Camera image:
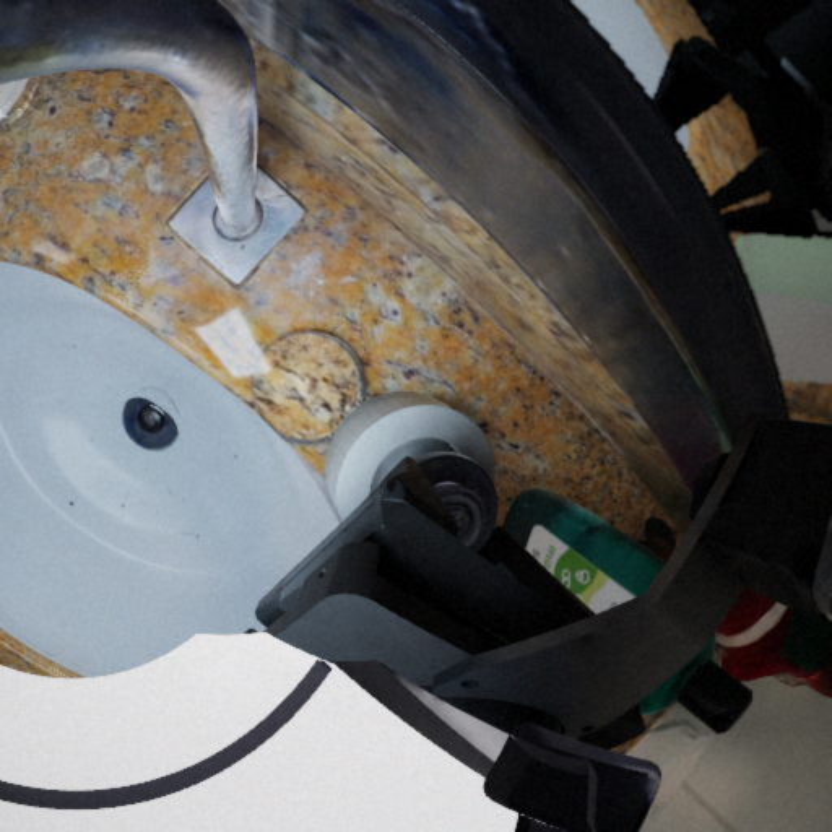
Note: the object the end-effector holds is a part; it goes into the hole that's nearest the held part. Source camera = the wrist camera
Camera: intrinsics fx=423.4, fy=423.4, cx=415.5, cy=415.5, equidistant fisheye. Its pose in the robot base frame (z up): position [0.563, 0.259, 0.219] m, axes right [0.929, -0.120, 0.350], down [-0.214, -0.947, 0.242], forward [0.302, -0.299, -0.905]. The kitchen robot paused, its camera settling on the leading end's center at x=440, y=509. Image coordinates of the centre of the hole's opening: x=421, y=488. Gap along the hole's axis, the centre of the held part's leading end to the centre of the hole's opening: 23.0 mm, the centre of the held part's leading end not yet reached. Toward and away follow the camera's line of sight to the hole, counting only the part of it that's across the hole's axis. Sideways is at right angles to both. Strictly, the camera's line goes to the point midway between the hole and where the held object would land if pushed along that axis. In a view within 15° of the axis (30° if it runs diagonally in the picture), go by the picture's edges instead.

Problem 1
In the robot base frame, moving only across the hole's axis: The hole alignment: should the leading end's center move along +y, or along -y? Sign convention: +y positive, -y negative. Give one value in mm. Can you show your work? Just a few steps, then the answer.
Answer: Move right ≈ 0.0 mm, along [0.86, 0.51, 0.00]
Move to the far side ≈ 0.3 mm, along [0.51, -0.86, 0.00]
y: 0.0 × 0.51 + 0.3 × -0.86 = -0.3 mm
So: -0.3
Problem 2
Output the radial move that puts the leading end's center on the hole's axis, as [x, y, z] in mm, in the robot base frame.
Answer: [0.2, -0.3, 0.0]
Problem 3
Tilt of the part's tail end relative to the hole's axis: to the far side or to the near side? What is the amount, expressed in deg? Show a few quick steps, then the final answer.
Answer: If it were straight, the part would be seen about 36° from end-on
It's seen about 23° from end-on
Its tail end leans 36 - 23 = 13° to the near side, so its leading end points to the far side
So: 13 deg to the near side
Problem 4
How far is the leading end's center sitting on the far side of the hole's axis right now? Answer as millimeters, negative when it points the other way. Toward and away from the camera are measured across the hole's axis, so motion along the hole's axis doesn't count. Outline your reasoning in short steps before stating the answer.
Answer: Leading end at x=440, y=509, hole at x=421, y=488
Gap along the axis ≈ 23.0 mm
Pushed straight in, it lands at x=421, y=488
Its miss has a component of 0.6 px to the near side
Scale that way ≈ 1.79 px/mm
Offset = 0.6 / 1.79 = 0.3 mm
So: -0.3
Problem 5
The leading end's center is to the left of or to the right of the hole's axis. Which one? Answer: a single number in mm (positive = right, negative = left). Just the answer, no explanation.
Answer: 0.0
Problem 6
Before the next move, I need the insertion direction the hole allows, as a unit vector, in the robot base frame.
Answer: [0.00, 0.00, -1.00]
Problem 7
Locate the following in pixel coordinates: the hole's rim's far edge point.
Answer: x=450, y=519
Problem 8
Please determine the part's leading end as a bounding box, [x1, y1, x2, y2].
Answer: [383, 451, 493, 563]
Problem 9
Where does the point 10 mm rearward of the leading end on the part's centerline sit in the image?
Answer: x=448, y=515
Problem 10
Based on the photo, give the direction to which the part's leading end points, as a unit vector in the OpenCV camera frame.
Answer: [-0.26, -0.03, 0.97]
